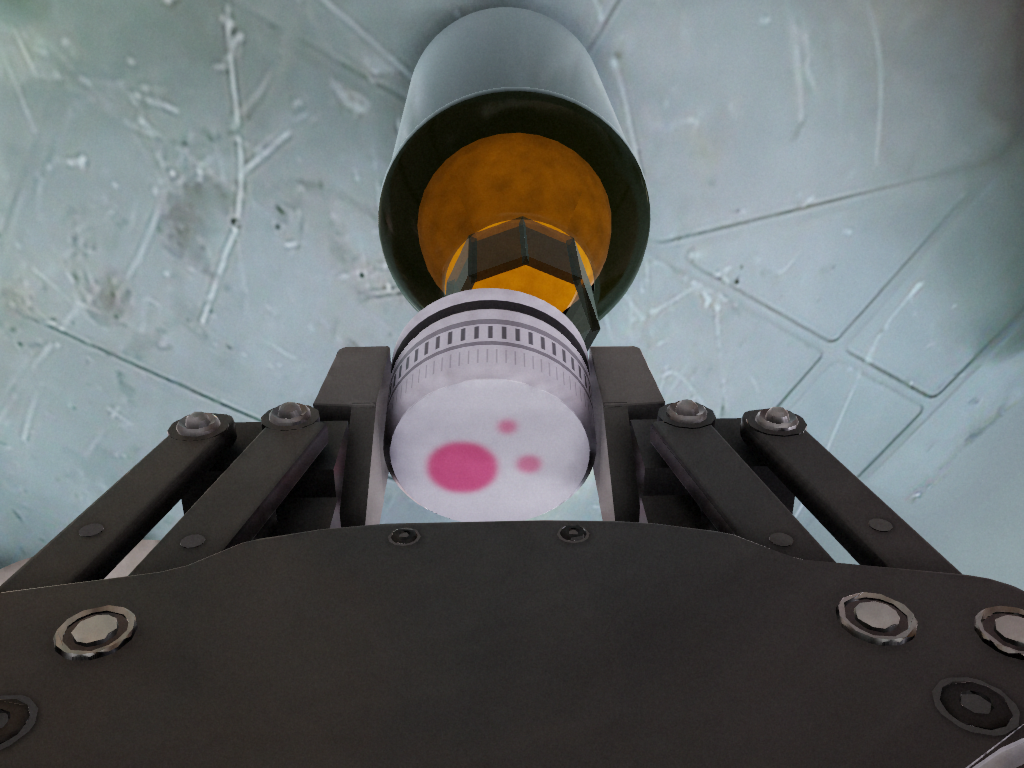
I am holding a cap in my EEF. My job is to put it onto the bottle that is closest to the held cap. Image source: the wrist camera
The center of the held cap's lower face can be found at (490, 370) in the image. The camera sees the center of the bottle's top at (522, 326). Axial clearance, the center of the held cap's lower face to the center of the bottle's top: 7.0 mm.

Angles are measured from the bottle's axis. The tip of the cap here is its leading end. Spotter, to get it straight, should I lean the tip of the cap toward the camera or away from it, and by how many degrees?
Away from the camera, 7°
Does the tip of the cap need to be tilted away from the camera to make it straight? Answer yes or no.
yes
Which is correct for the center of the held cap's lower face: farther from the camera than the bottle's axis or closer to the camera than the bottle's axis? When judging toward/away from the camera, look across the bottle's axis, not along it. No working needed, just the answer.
farther
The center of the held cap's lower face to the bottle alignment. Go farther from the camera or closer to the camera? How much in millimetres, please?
3.3 mm closer
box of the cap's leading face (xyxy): [391, 287, 588, 442]
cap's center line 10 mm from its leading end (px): (490, 414)
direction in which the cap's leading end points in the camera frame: [-0.01, -0.63, 0.77]
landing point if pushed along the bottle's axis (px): (490, 346)
